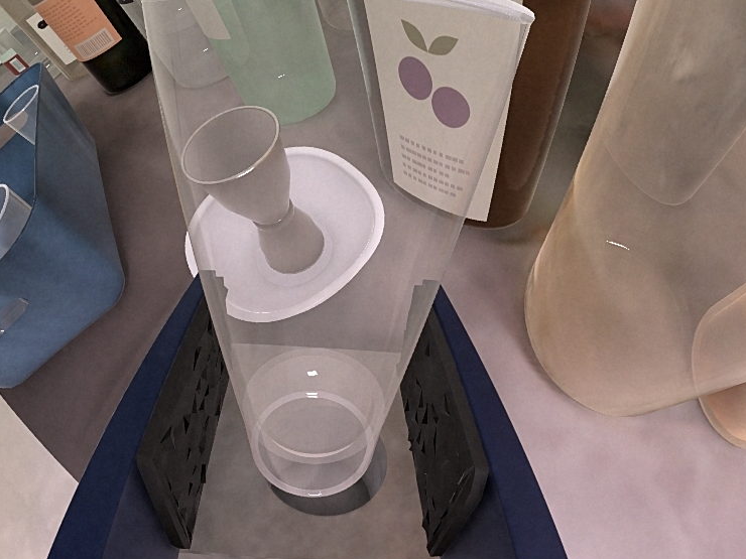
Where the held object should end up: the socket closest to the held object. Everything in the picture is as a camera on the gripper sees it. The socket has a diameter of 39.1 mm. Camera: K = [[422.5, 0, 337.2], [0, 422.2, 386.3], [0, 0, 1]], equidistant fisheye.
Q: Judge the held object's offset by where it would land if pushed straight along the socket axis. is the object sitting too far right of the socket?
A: no

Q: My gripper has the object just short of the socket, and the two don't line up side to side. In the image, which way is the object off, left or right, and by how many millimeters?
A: Left, 3.9 mm

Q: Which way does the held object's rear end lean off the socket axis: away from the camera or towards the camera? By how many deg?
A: Towards, 1°

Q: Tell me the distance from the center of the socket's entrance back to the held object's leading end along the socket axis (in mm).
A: 13.1 mm

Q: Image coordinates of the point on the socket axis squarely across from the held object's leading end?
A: (327, 434)

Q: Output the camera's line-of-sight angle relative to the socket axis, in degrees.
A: 29°

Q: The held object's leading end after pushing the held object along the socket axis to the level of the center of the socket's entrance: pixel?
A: (311, 464)

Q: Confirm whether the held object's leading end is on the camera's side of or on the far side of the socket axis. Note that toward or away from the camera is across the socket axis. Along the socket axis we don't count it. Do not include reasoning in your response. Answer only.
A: Camera's side

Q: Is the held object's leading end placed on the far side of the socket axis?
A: No

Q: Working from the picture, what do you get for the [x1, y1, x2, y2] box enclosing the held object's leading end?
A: [251, 393, 373, 498]

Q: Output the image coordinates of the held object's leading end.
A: (312, 442)

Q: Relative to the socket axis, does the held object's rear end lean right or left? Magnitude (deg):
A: Left, 1°

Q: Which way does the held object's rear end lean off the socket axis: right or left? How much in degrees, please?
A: Left, 1°

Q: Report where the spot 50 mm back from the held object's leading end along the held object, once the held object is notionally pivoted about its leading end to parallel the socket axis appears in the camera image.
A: (322, 302)

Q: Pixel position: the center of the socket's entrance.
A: (324, 456)

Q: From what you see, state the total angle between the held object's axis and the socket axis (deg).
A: 1°
